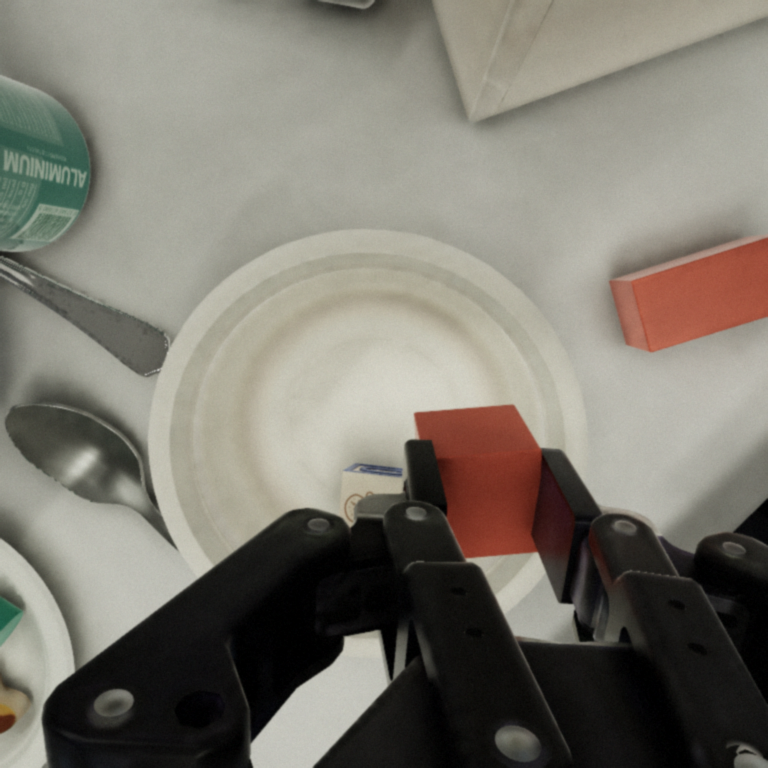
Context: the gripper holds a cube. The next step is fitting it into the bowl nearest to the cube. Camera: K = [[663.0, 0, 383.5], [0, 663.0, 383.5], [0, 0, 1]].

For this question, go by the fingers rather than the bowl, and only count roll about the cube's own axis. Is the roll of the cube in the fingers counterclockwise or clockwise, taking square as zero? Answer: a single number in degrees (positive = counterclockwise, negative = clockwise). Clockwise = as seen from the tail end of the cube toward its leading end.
8

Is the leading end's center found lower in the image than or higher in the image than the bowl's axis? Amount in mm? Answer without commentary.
10.7 mm higher

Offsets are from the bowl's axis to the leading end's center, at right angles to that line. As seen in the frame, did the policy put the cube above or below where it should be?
Above

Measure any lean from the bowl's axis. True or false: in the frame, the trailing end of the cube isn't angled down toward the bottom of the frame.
False

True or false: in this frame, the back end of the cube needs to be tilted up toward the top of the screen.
True

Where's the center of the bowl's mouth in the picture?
[365, 454]

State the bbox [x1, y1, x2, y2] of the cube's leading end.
[413, 403, 514, 503]

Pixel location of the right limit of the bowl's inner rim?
[565, 456]

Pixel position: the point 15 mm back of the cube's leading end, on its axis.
[474, 479]

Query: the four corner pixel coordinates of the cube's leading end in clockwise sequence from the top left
[413, 411], [514, 403], [514, 494], [419, 503]

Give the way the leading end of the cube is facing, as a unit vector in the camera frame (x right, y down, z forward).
[-0.05, -0.35, 0.93]

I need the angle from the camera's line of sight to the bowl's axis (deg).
16

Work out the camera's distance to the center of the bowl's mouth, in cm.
23.5 cm

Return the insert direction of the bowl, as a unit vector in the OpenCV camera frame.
[0.04, -0.16, 0.99]

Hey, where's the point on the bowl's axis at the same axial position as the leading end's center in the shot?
[356, 488]

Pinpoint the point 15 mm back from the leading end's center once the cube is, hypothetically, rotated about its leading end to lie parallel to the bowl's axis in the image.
[470, 469]

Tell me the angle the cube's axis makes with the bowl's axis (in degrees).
13
